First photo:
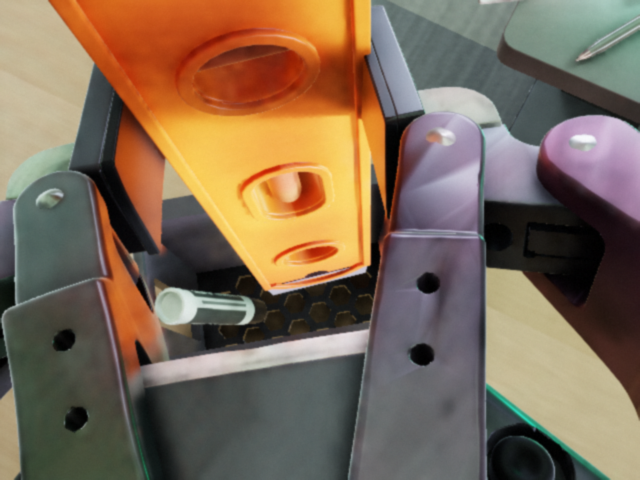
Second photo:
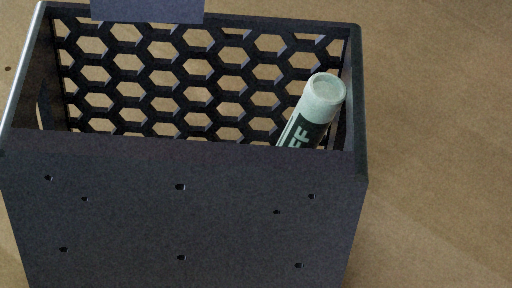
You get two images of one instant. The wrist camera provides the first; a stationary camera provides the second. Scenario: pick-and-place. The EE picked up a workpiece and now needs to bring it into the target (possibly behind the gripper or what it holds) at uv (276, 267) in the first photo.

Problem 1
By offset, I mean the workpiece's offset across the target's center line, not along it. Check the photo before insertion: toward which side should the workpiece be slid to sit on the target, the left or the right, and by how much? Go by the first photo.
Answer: The left, 19.2 mm
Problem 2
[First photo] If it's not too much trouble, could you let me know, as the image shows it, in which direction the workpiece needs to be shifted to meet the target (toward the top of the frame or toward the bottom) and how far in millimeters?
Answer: Toward the top of the frame, 7.3 mm
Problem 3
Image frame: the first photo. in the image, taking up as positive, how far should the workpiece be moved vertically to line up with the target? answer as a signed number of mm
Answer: +7.3 mm
